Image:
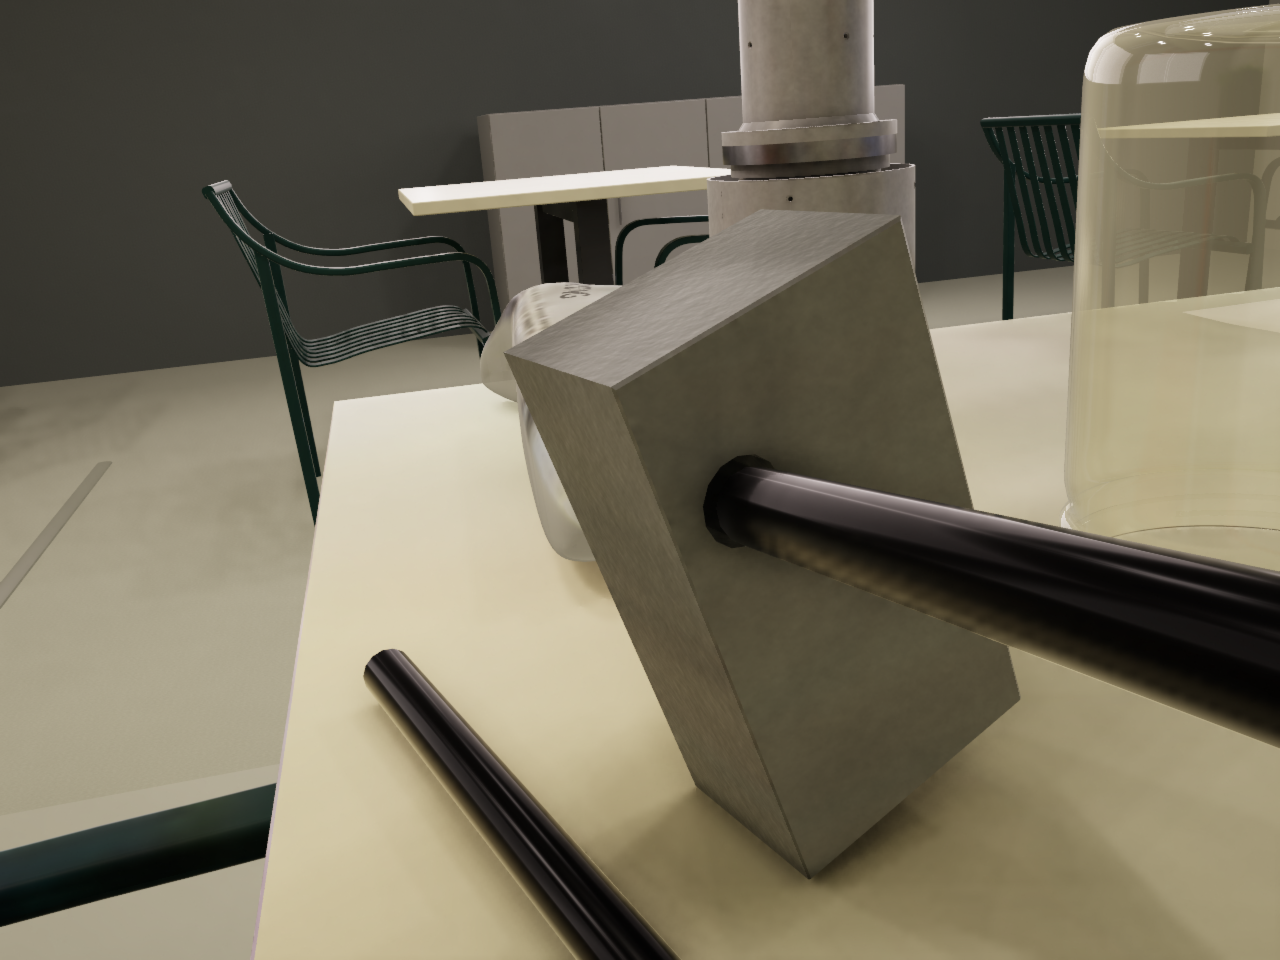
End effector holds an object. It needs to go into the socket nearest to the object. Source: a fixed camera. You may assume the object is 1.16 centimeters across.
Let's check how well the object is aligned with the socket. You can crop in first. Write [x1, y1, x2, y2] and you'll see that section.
[530, 320, 940, 730]
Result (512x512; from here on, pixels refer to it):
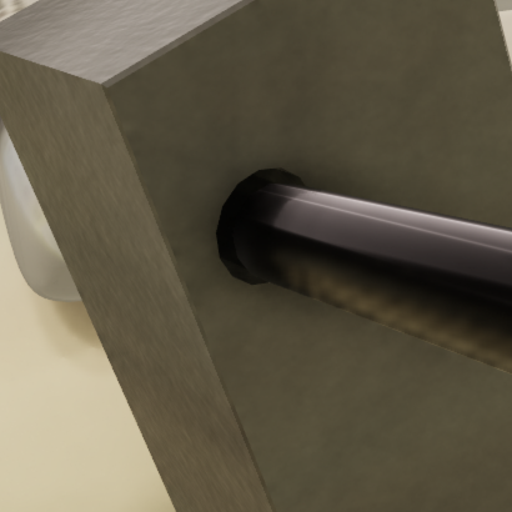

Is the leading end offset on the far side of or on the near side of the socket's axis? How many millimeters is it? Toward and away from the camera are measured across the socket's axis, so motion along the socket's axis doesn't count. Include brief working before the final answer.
Leading end at [279, 232], socket at [266, 226]
Gap along the axis ≈ 1.8 mm
Pushed straight in, it lands at [270, 228]
Its miss has a component of 4.8 px to the far side
Scale that way ≈ 6.74 px/mm
Offset = 4.8 / 6.74 = 0.7 mm
Answer: 0.7 mm to the far side

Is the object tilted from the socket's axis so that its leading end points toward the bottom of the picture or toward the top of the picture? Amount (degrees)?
3° down

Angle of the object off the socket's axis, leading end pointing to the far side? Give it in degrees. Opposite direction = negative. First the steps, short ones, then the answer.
Leading end at [279, 232]
30 mm back along its center line: [410, 270]
If it were straight, that would be at [466, 310]
The difference has a component of 58.3 px to the near side
At about 7.4 px/mm, that's 58.3 / 7.4 = 7.9 mm
Its rear end leans asin(7.9 / 30) = 15° that way, so its leading end points to the far side
Answer: 15
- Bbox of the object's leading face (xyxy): [232, 183, 325, 281]
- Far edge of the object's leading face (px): [322, 249]
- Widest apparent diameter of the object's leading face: 100 px
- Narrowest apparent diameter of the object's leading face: 90 px
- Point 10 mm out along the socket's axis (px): [320, 249]
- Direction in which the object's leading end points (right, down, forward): [-0.31, -0.10, 0.95]
